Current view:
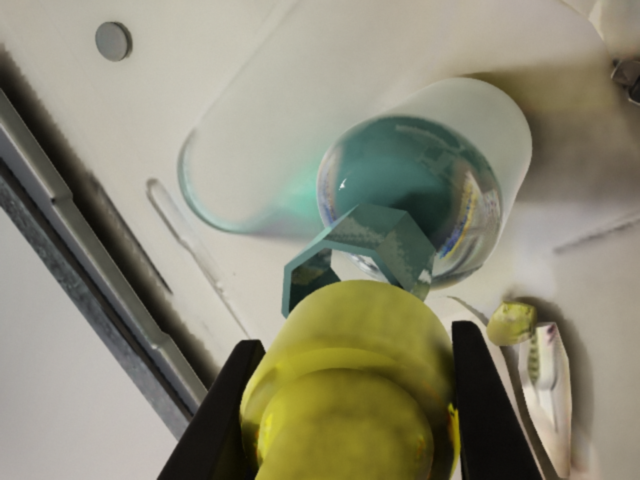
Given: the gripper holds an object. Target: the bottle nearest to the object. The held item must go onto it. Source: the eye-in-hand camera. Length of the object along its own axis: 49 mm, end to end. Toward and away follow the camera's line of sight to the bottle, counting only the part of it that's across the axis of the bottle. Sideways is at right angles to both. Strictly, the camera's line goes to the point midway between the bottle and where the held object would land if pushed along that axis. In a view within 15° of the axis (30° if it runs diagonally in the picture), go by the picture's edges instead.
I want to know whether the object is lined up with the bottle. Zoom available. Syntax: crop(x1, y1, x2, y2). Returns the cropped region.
crop(140, 90, 530, 480)
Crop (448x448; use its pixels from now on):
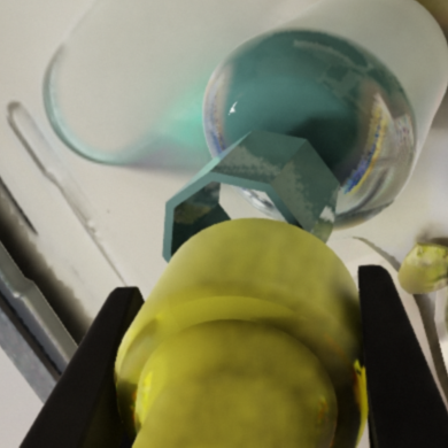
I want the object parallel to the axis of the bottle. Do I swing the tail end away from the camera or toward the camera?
away
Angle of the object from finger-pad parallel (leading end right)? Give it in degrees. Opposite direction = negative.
+1
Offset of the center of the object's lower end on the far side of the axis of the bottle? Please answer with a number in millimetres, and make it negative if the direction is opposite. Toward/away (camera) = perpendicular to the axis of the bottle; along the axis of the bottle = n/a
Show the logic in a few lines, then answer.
Leading end at (258,315), bottle at (232,246)
Gap along the axis ≈ 9.1 mm
Pushed straight on, it lands at (276,286)
Its miss has a component of 7.6 px away from the camera
Scale that way ≈ 5.78 px/mm
Offset = 7.6 / 5.78 = 1.3 mm
Final answer: +1.3
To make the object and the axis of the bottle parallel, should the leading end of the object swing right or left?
right
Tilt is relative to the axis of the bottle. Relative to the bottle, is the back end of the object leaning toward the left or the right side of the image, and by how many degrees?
Toward the right side, 6 degrees
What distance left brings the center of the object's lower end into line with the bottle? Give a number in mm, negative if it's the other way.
+8.7
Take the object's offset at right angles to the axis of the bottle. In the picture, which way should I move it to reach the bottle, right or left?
left
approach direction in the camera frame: [0.35, -0.33, 0.88]
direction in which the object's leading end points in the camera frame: [0.16, -0.23, 0.96]
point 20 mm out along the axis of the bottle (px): (182,310)
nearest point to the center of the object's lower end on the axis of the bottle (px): (211,272)
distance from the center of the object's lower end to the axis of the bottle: 8.8 mm
